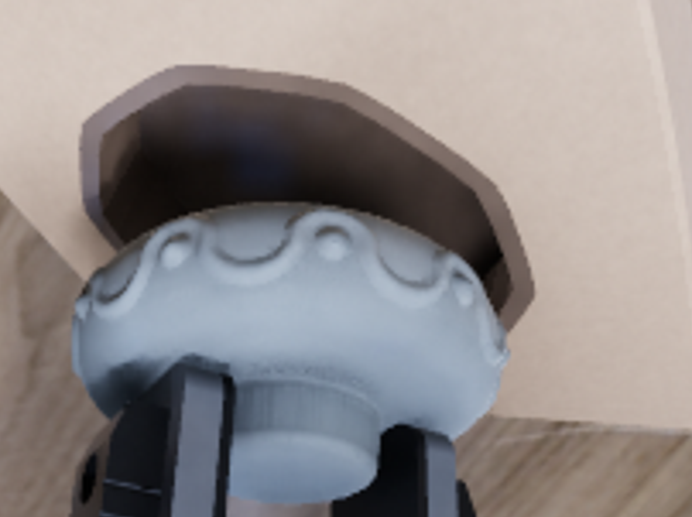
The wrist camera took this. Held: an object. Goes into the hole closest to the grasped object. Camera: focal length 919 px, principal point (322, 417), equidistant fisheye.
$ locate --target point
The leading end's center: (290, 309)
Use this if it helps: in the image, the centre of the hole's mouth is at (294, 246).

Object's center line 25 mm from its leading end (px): (283, 467)
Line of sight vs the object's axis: 59.4°
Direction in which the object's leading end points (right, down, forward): [0.02, -0.91, 0.40]
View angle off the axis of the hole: 56.1°
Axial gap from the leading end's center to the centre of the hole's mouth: 10.4 mm
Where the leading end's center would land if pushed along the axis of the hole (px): (311, 254)
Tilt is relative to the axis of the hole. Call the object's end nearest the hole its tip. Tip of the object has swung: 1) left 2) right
1
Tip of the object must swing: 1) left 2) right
2
